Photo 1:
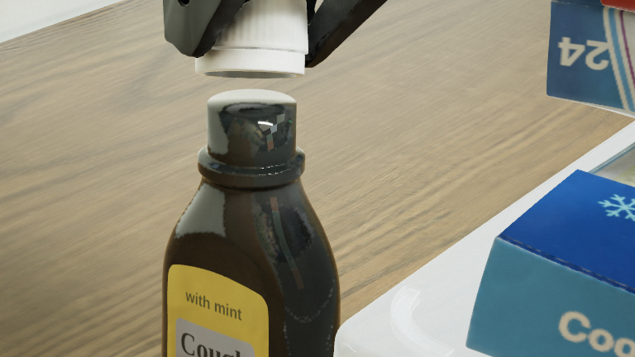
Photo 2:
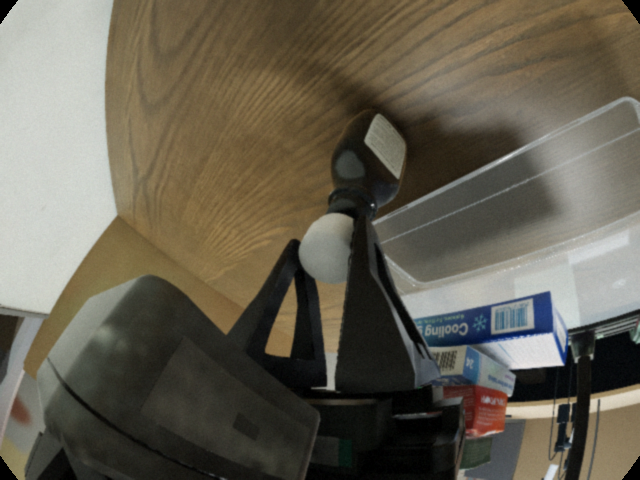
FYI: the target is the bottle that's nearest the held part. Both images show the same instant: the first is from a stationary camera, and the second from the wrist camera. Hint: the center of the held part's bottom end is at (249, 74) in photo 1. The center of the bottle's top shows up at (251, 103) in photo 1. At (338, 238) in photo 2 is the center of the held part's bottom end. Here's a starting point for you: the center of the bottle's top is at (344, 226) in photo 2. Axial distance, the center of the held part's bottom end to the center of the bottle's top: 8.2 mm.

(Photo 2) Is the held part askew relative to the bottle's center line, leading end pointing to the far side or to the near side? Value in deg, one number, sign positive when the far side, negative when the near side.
+23
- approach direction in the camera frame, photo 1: [-0.02, 0.93, 0.37]
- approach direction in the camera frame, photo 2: [0.35, -0.75, 0.56]

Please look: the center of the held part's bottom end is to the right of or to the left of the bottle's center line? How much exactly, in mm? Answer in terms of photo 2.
left, 0.5 mm
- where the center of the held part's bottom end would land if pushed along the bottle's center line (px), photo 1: (249, 104)
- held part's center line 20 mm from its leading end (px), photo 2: (328, 258)
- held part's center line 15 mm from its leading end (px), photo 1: (251, 18)
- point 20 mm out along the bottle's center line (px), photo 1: (252, 31)
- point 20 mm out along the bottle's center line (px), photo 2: (332, 255)
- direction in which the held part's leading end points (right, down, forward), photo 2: [0.28, -0.48, 0.83]
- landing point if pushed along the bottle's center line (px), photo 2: (343, 226)
